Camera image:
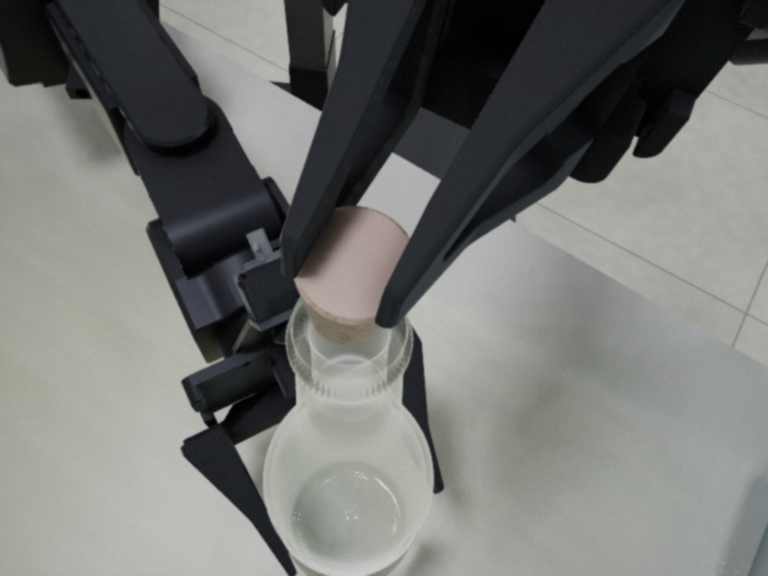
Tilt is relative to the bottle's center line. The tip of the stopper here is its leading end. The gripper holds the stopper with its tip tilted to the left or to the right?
The tip is tilted to the left.

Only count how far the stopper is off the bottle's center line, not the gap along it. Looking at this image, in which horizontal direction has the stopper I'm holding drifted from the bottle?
To the left.

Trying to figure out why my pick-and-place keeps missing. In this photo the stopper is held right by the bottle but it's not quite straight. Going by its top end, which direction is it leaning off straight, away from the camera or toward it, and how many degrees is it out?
Toward the camera, 12°

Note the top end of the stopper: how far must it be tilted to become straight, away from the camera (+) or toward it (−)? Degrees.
12°
